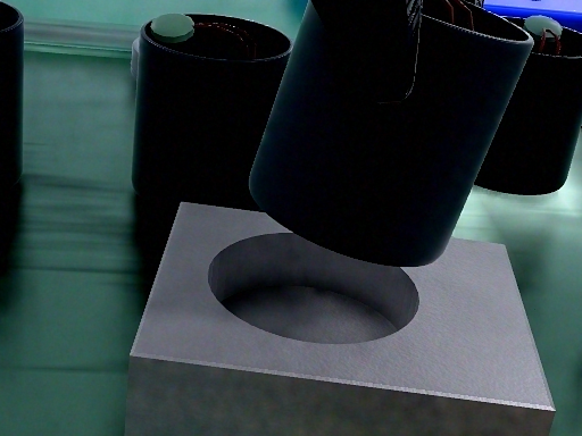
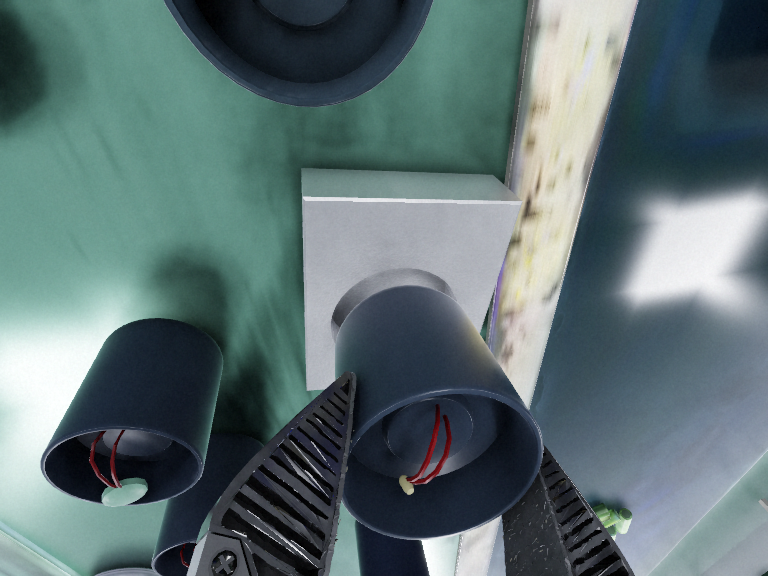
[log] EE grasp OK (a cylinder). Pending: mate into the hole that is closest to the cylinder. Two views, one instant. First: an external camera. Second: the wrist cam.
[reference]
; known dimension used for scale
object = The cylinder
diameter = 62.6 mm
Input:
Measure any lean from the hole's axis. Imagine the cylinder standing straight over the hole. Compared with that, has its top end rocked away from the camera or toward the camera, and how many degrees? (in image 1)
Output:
Away from the camera, 5 degrees.
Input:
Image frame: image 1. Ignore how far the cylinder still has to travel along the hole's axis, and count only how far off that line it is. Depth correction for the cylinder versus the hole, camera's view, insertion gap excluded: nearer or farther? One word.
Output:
nearer
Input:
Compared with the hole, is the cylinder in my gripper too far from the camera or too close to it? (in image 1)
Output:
It's too far from the camera.
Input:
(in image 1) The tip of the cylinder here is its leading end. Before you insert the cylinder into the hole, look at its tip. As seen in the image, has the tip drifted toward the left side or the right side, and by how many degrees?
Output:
The left side, 11 degrees
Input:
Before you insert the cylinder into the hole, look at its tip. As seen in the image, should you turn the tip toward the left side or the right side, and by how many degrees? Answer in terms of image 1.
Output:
The right side, 11 degrees
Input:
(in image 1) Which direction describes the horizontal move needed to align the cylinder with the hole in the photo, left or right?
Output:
Left
